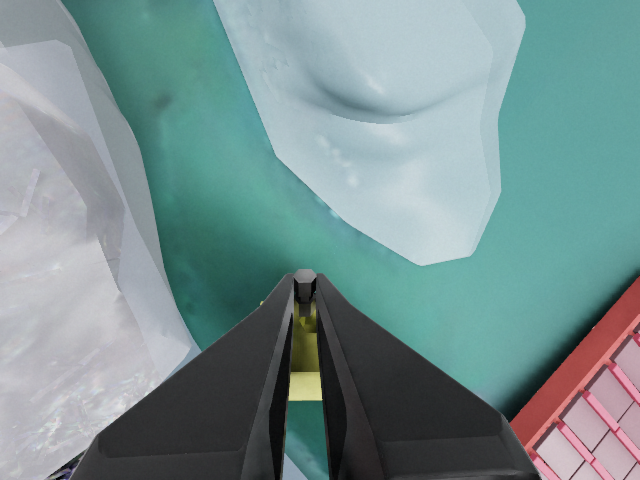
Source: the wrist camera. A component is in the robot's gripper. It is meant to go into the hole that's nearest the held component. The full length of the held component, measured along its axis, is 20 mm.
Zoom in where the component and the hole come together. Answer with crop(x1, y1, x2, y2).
crop(240, 240, 350, 350)
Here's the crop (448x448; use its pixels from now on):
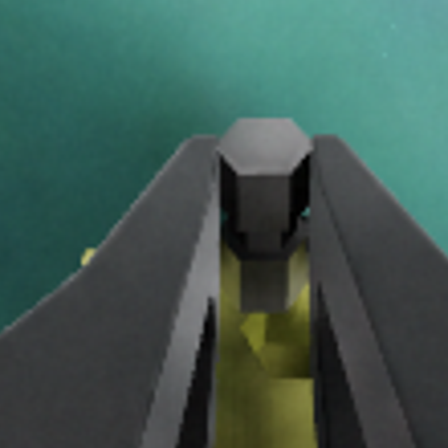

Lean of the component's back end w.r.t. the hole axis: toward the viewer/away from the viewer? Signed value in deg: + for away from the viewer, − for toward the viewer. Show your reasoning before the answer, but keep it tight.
Leading end at [263, 285]
20 mm back along its center line: [264, 140]
If it were straight, that would be at [278, 160]
The difference has a component of 20.0 px away from the viewer
At about 7.58 px/mm, that's 20.0 / 7.58 = 2.6 mm
Its back end leans asin(2.6 / 20) = 7° that way, so its leading end points toward the viewer
Final answer: 7

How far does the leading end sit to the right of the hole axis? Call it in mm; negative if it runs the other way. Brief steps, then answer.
Leading end at [263, 285], hole at [301, 329]
Gap along the axis ≈ 3.4 mm
Pushed straight in, it lands at [261, 303]
Its miss has a component of 43.2 px to the left
Scale that way ≈ 9.11 px/mm
Offset = 43.2 / 9.11 = 4.7 mm
Final answer: -4.7

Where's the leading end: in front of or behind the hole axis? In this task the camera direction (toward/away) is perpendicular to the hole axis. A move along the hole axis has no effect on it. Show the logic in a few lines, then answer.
Leading end at [263, 285], hole at [301, 329]
Gap along the axis ≈ 3.4 mm
Pushed straight in, it lands at [261, 303]
Its miss has a component of 20.0 px away from the viewer
Scale that way ≈ 7.88 px/mm
Offset = 20.0 / 7.88 = 2.5 mm
Final answer: behind

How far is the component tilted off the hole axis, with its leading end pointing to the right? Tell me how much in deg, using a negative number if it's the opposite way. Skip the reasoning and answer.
5

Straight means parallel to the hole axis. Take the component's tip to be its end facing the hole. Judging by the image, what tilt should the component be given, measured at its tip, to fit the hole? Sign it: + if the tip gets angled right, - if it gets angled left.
-5°
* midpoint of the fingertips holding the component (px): [264, 184]
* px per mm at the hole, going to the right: 9.2
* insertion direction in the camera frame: [-0.11, 0.78, 0.62]
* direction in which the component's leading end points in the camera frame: [-0.04, 0.86, 0.51]
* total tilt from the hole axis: 9°
